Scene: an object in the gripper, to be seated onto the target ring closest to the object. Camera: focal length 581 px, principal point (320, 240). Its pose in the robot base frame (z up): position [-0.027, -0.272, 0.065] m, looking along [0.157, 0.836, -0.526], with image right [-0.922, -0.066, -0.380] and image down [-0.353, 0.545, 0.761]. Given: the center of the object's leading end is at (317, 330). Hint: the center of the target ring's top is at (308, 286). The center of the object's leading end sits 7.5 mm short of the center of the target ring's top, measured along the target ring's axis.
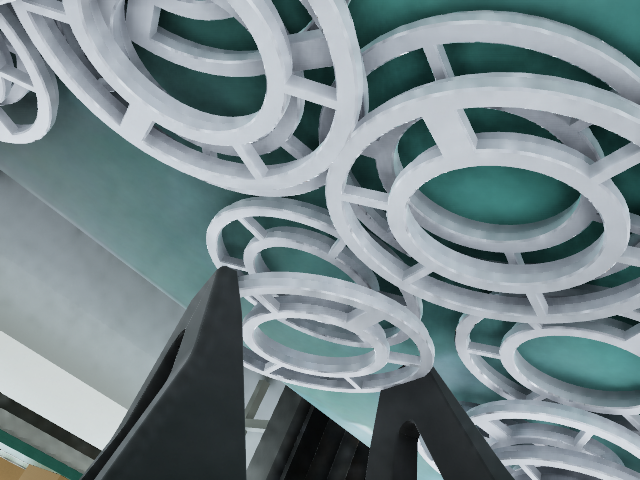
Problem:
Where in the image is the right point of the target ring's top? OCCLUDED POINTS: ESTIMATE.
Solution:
(413, 336)
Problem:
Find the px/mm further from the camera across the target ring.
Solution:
2.0
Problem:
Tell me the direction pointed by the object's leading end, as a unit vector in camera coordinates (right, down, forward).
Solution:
[0.17, -0.82, 0.55]
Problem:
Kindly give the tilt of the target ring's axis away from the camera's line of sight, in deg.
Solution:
63 deg
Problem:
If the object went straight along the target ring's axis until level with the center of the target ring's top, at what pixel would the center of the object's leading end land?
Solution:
(329, 302)
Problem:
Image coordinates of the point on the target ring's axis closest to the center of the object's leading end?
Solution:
(295, 313)
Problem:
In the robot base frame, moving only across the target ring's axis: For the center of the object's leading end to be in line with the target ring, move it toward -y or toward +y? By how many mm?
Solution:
-y, 4.0 mm
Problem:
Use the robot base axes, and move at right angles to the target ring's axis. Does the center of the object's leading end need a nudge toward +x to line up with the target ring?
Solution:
Yes
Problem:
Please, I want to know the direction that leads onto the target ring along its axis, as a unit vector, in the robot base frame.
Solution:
[0.00, 0.00, -1.00]
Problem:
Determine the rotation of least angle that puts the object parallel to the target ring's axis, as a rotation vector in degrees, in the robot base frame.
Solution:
[0, 12, 0]
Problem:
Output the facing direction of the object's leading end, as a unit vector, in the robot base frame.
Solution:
[0.21, 0.00, -0.98]
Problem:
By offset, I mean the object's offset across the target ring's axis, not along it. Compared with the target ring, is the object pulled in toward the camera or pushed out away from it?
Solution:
Pushed out
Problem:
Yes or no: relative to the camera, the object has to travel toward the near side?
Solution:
Yes
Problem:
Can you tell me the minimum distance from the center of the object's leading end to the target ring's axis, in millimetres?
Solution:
6.8 mm
